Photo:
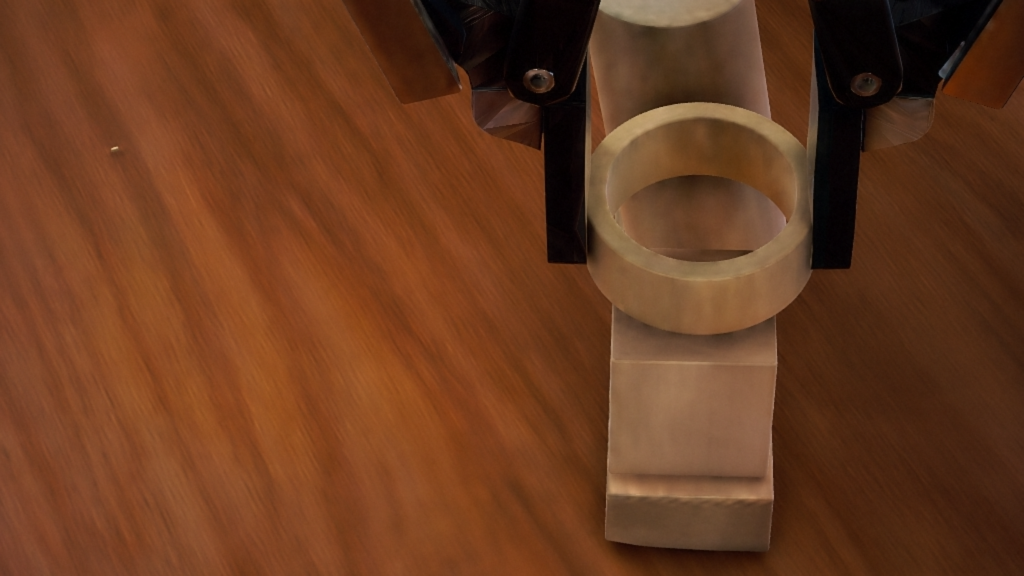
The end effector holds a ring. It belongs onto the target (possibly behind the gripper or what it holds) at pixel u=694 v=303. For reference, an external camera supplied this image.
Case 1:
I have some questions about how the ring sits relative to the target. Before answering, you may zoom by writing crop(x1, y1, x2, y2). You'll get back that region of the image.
crop(570, 70, 920, 420)
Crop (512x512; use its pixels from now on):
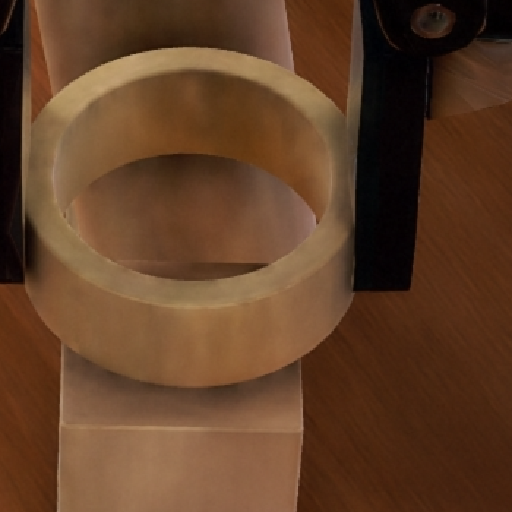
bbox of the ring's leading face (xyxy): [19, 131, 359, 390]
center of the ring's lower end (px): (189, 257)
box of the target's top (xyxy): [60, 256, 306, 429]
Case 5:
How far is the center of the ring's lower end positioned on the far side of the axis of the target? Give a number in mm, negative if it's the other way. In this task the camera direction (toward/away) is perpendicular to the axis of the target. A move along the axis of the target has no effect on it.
8.8
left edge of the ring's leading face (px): (19, 250)
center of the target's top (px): (181, 341)
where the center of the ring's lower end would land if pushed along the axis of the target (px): (187, 290)
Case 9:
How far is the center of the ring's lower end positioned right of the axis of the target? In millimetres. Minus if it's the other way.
0.4
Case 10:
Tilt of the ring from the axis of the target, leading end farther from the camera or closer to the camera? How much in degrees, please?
7° farther
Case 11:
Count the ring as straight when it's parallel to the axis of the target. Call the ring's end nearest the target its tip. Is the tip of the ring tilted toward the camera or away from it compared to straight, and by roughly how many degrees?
Away from the camera, 7°
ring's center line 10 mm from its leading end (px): (191, 202)
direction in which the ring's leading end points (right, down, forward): [0.03, 0.64, 0.77]
